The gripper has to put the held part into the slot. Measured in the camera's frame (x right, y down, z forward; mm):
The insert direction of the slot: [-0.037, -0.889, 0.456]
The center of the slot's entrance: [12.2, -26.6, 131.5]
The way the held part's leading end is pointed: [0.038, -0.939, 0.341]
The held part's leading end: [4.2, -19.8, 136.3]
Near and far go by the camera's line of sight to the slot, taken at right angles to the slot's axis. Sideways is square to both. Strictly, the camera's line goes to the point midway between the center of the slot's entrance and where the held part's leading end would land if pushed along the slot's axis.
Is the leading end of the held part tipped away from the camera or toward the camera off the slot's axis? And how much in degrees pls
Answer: 7 degrees toward
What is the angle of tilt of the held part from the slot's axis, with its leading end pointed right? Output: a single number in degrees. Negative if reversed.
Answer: 5
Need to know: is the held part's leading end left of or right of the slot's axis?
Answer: left
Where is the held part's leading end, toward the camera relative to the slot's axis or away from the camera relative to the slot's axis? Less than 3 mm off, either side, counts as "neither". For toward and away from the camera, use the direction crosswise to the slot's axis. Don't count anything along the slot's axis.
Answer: away
